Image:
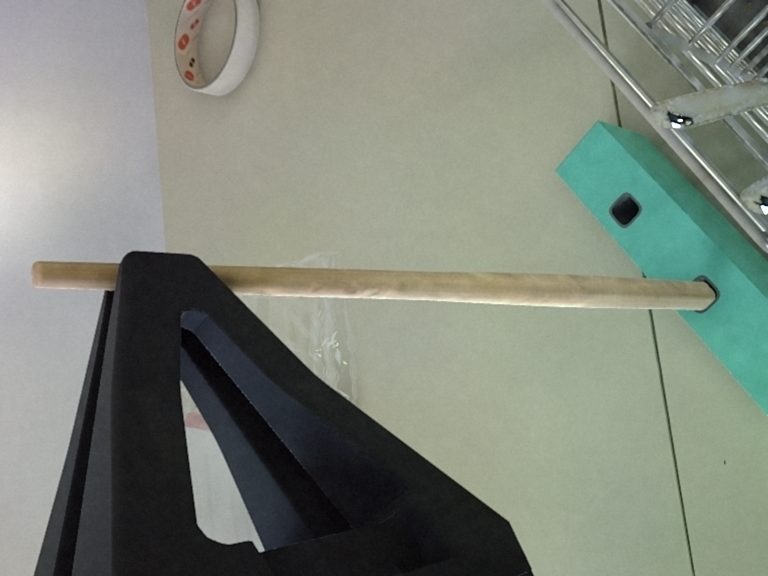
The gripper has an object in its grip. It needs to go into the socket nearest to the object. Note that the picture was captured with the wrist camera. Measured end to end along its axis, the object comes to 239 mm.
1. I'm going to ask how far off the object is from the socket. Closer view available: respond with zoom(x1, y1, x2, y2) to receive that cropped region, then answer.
zoom(640, 250, 740, 350)
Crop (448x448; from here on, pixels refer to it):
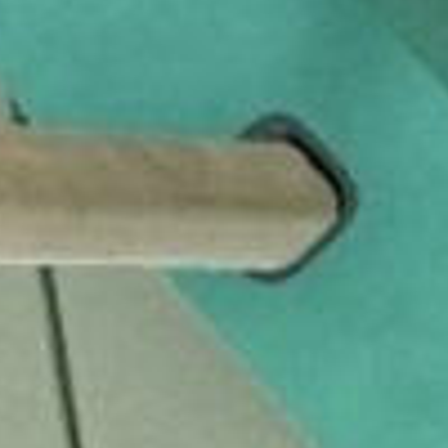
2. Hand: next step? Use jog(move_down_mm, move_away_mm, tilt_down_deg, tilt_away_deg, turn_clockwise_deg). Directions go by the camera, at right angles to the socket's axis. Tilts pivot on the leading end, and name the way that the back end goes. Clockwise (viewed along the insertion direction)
jog(-0.6, 3.2, 0, -2, 0)
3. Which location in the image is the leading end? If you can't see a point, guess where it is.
(281, 205)
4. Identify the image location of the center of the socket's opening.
(273, 198)
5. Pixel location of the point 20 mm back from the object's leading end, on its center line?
(164, 201)
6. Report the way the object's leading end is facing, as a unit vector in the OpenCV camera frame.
[0.73, 0.02, 0.68]
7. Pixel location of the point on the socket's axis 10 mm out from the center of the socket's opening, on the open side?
(221, 196)
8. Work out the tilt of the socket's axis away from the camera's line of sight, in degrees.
23
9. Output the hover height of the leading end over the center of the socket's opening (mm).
5.8
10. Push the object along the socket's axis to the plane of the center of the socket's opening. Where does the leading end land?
(310, 206)
